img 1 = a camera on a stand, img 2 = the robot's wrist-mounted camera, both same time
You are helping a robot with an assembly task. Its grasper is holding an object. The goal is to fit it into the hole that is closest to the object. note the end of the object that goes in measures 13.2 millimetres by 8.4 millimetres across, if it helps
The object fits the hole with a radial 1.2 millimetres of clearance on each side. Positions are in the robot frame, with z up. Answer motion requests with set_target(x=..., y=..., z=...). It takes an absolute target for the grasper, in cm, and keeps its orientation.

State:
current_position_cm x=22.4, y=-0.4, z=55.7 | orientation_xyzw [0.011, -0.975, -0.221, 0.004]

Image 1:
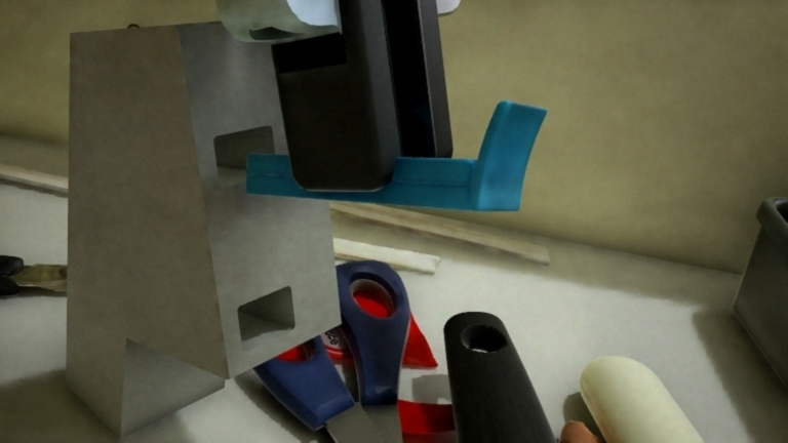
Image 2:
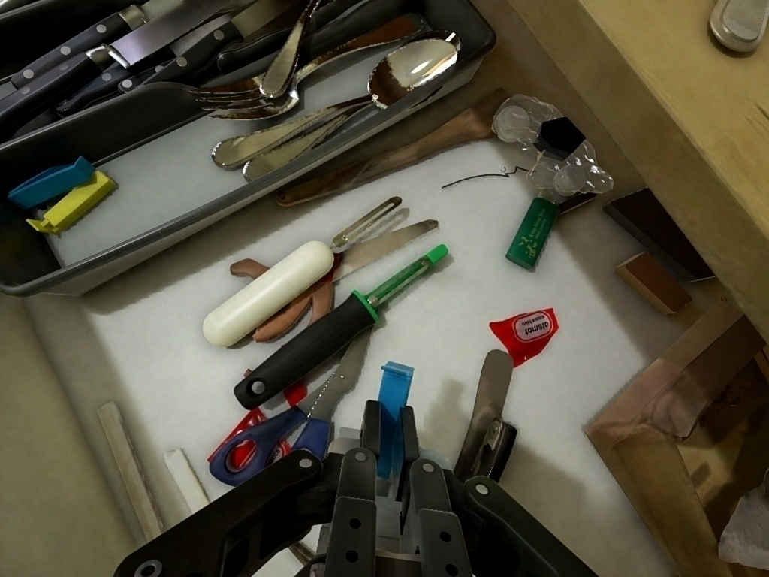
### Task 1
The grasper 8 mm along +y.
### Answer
set_target(x=22.4, y=0.4, z=55.7)
